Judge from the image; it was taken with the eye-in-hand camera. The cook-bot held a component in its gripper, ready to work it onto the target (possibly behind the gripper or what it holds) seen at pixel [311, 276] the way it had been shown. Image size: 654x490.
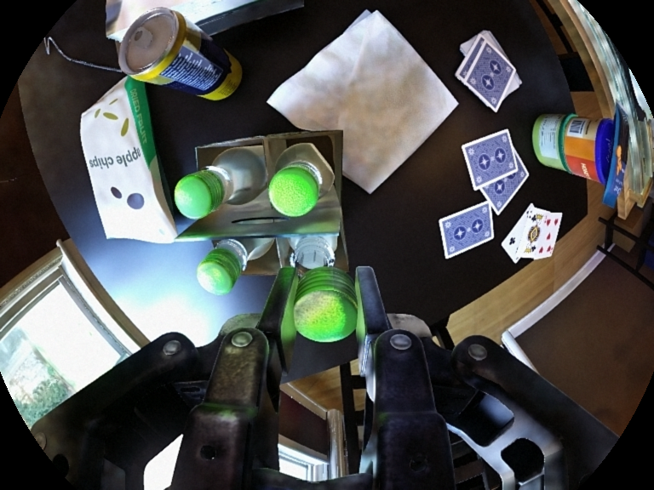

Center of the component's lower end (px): (325, 292)
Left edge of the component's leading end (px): (295, 291)
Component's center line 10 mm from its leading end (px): (325, 306)
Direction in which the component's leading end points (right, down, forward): [0.00, -0.38, 0.93]
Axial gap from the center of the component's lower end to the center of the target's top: 35.1 mm
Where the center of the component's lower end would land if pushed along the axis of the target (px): (324, 255)
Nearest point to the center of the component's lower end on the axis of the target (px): (308, 316)
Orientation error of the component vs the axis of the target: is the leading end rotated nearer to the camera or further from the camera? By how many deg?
Further, 2°
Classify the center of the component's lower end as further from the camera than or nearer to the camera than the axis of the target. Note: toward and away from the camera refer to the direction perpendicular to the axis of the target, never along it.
Nearer
